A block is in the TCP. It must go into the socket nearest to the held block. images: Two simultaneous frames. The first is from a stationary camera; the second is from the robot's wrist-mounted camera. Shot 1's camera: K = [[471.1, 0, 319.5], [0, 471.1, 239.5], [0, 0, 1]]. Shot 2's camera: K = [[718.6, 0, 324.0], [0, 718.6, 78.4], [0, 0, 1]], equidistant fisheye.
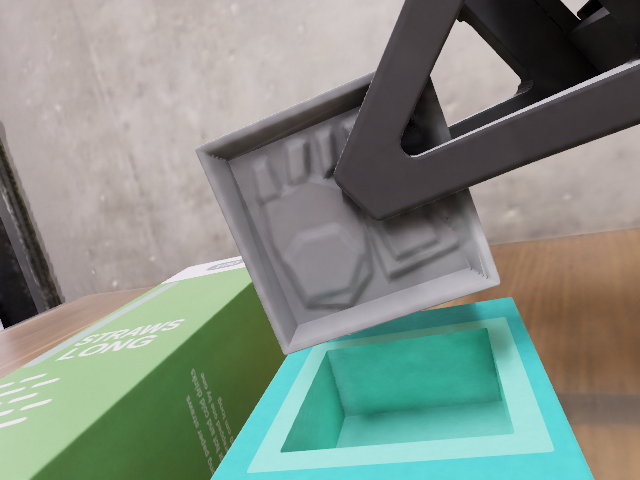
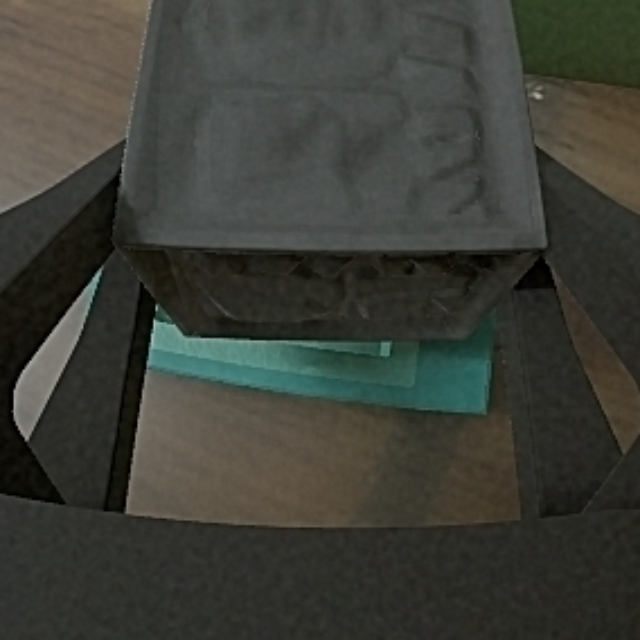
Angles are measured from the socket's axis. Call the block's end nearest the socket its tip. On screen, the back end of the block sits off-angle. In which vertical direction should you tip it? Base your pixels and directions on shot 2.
Down
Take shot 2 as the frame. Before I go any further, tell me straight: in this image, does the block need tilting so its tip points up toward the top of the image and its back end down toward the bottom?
Yes
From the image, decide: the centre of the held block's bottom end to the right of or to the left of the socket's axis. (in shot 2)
Right
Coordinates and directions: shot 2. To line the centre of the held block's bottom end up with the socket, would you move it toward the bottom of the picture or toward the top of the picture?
Up
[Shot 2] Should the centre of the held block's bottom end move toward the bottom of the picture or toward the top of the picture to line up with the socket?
Up
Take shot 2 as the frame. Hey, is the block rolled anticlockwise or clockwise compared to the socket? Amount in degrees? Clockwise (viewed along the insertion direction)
7° anticlockwise
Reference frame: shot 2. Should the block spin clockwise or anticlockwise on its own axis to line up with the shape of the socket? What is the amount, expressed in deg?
7° clockwise
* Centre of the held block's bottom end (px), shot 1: (385, 287)
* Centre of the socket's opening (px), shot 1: (397, 381)
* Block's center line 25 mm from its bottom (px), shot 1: (354, 206)
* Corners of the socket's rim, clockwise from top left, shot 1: (326, 350), (487, 327), (515, 433), (279, 452)
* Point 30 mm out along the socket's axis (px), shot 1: (372, 281)
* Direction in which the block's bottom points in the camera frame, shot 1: [0.37, 0.92, 0.16]
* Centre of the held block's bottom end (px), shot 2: (325, 211)
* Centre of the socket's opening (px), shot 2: (288, 227)
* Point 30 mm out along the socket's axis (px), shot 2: (282, 191)
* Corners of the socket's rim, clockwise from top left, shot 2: (198, 107), (413, 136), (389, 356), (154, 321)
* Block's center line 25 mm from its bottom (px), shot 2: (328, 156)
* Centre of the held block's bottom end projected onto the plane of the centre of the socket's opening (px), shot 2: (324, 239)
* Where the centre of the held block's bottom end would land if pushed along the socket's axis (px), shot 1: (404, 365)
